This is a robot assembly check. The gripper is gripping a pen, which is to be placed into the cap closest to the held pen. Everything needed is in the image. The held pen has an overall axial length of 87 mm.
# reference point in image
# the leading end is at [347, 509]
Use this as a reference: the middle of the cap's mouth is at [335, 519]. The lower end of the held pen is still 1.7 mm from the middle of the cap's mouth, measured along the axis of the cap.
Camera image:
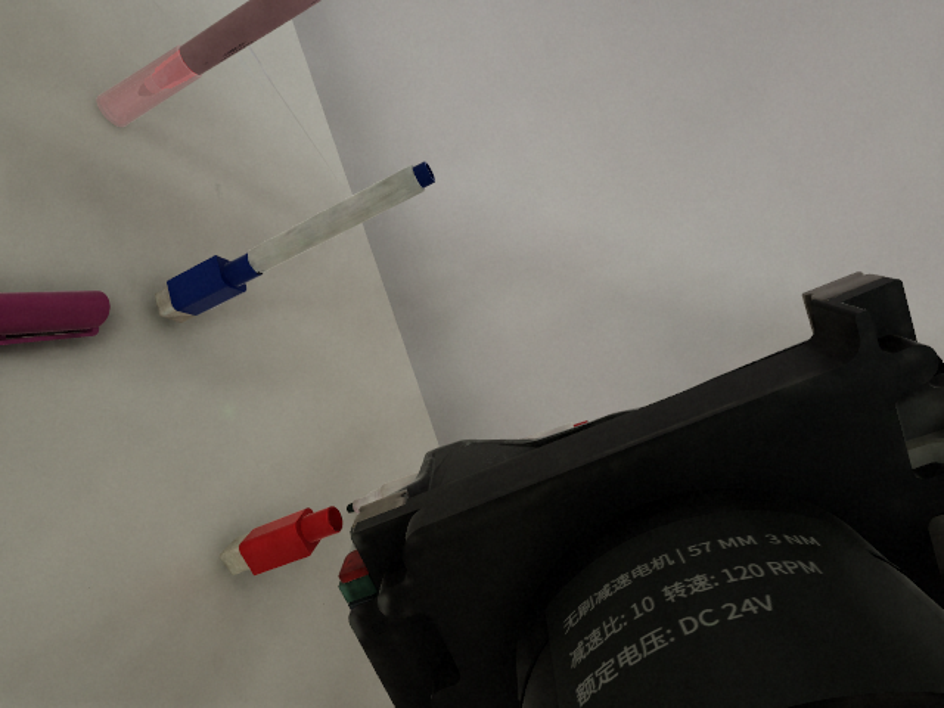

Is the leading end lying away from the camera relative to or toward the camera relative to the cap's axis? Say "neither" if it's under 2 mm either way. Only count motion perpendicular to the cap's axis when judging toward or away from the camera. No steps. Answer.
Away
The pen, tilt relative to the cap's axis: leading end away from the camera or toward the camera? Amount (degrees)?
0°
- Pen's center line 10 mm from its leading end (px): [372, 501]
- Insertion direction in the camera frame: [-0.89, 0.38, 0.24]
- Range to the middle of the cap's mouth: 20.5 cm
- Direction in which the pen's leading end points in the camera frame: [-0.91, 0.34, 0.25]
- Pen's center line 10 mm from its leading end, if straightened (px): [372, 500]
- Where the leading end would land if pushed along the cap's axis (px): [343, 511]
